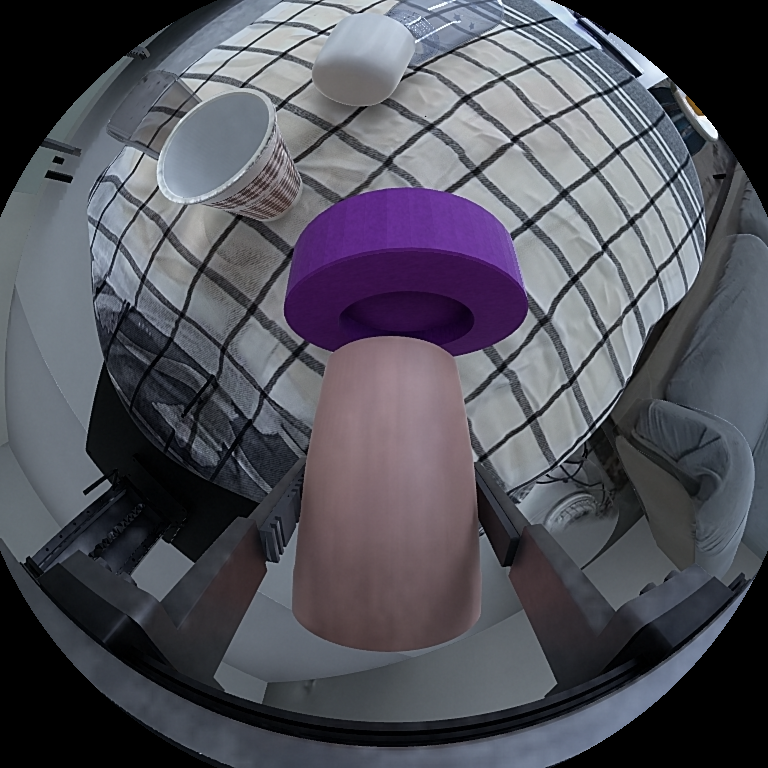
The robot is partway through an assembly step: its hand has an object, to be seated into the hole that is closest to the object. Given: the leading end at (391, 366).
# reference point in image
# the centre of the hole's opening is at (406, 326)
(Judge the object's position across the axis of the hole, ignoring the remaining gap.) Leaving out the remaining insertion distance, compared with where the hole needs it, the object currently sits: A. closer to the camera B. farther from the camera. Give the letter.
B

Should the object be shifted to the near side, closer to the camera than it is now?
Yes

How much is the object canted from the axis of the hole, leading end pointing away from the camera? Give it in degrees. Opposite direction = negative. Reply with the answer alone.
8

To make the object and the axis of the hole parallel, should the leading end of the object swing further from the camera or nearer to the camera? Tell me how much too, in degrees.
nearer, 8 degrees
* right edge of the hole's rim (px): (473, 326)
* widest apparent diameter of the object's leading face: 128 px
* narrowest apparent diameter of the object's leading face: 55 px
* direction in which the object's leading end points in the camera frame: [0.02, -0.93, 0.36]
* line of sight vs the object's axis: 65 degrees
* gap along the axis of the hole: 18.5 mm
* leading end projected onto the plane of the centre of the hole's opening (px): (391, 329)
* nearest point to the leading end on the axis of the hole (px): (407, 364)
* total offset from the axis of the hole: 7.6 mm
